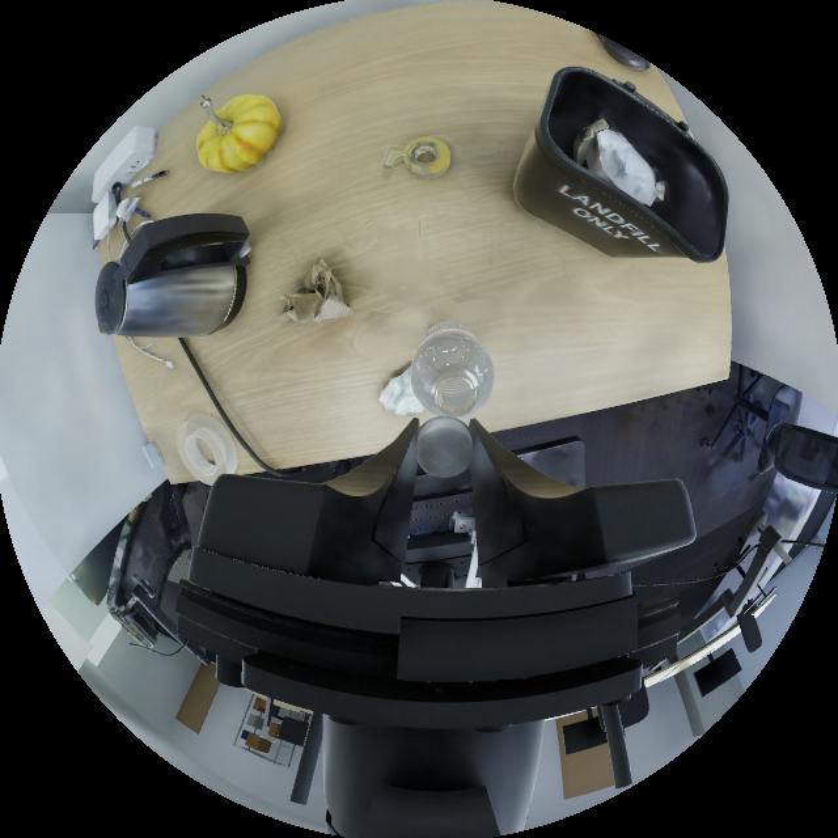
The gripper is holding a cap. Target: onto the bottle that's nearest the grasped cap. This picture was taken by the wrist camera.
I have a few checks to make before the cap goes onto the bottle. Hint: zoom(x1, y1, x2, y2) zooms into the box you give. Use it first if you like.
zoom(360, 310, 510, 460)
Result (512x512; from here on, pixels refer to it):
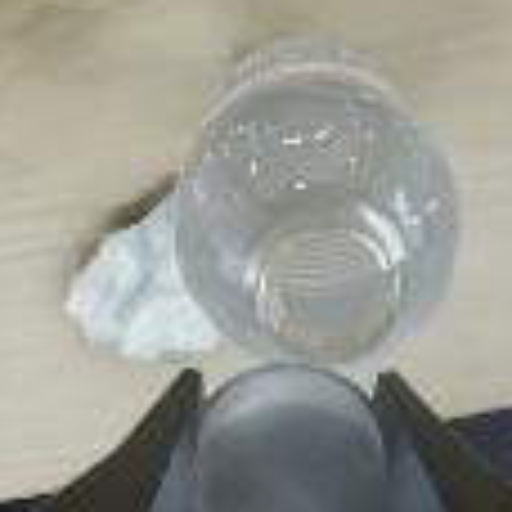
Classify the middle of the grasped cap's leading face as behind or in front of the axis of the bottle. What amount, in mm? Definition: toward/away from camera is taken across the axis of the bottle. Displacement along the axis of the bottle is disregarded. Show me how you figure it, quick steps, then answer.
Leading end at (288, 453), bottle at (327, 298)
Gap along the axis ≈ 35.0 mm
Pushed straight on, it lands at (287, 360)
Its miss has a component of 58.4 px away from the viewer
Scale that way ≈ 5.43 px/mm
Offset = 58.4 / 5.43 = 10.8 mm
Final answer: Behind, 10.8 mm
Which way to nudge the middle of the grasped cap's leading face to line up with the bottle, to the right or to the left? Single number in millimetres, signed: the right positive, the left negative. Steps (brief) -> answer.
Leading end at (288, 453), bottle at (327, 298)
Gap along the axis ≈ 35.0 mm
Pushed straight on, it lands at (287, 360)
Its miss has a component of 44.5 px to the left
Scale that way ≈ 5.79 px/mm
Offset = 44.5 / 5.79 = 7.7 mm
Final answer: 7.7
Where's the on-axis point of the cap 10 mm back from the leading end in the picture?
(289, 486)
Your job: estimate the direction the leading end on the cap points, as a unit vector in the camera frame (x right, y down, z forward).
[0.07, -0.37, 0.93]
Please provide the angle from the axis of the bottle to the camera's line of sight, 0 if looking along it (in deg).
19°
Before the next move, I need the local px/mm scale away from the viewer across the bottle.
5.5
